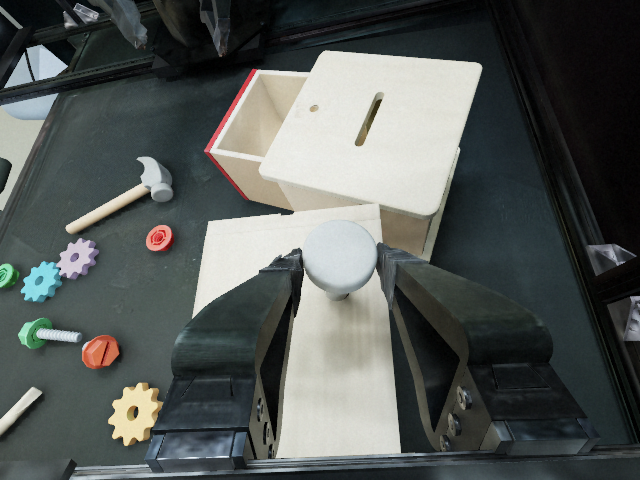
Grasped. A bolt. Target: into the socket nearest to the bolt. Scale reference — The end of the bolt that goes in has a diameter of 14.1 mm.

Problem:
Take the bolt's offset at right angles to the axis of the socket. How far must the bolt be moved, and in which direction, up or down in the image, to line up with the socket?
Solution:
2.4 mm up
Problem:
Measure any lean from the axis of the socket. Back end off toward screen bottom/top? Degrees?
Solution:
Toward screen top, 4°
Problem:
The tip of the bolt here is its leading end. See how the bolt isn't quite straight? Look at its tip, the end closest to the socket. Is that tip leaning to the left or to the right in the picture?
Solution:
Left
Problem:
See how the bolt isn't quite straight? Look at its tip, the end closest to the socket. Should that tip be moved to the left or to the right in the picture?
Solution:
Right
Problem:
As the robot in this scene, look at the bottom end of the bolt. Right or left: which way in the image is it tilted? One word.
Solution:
left
